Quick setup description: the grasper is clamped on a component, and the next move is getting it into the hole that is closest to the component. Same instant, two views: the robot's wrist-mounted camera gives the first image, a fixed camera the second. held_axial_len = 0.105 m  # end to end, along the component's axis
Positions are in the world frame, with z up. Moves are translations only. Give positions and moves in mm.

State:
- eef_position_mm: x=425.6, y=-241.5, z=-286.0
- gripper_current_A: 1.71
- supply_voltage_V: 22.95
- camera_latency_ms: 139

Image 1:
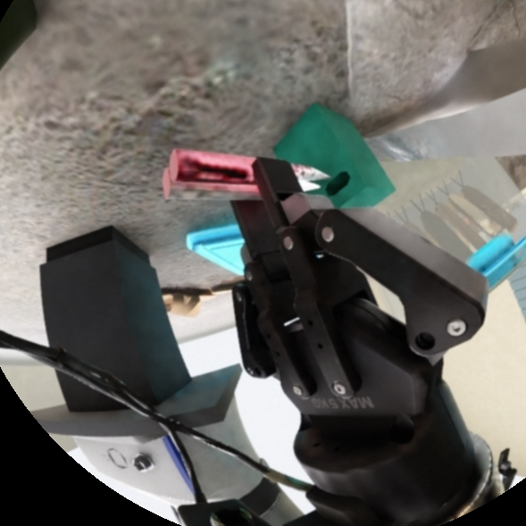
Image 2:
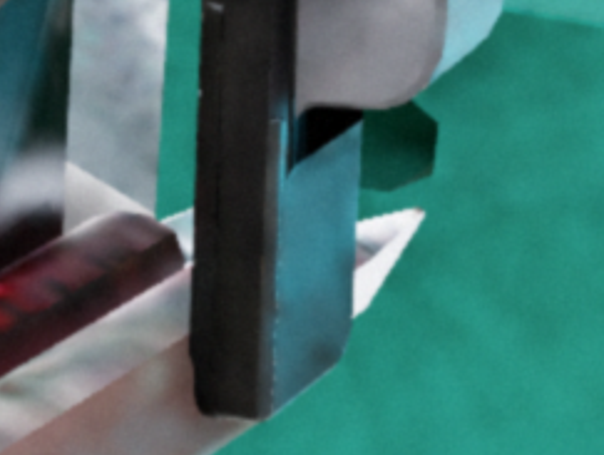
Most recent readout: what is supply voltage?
22.95 V

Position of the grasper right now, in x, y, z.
x=425.6, y=-241.5, z=-286.0

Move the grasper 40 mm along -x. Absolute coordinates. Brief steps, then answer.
Now at x=425.6, y=-241.5, z=-286.0
Move by x=-40.0, y=0.0, z=0.0
x: 425.6 - 40.0 = 385.6
y: -241.5 + 0.0 = -241.5
z: -286.0 + 0.0 = -286.0
So: x=385.6, y=-241.5, z=-286.0
